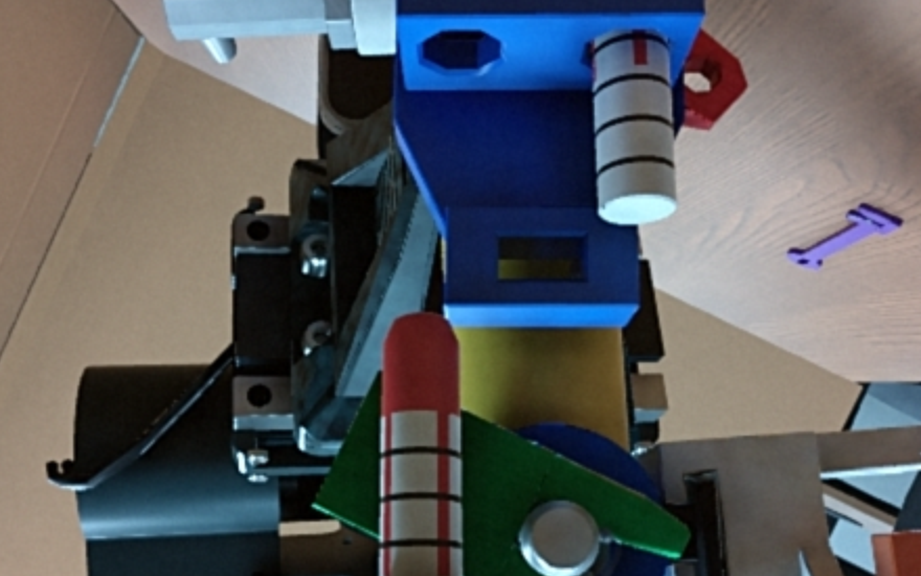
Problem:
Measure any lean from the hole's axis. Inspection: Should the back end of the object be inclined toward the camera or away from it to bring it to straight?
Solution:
The back end should be inclined 6° away from the camera.
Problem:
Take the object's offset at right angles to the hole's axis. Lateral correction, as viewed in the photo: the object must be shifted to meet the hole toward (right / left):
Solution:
Right
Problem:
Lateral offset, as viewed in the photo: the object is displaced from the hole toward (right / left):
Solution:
Left
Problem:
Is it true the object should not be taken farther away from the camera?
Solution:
Yes
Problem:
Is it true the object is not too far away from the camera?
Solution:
No
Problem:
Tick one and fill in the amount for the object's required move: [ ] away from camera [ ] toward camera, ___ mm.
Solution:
Toward camera, 1.4 mm
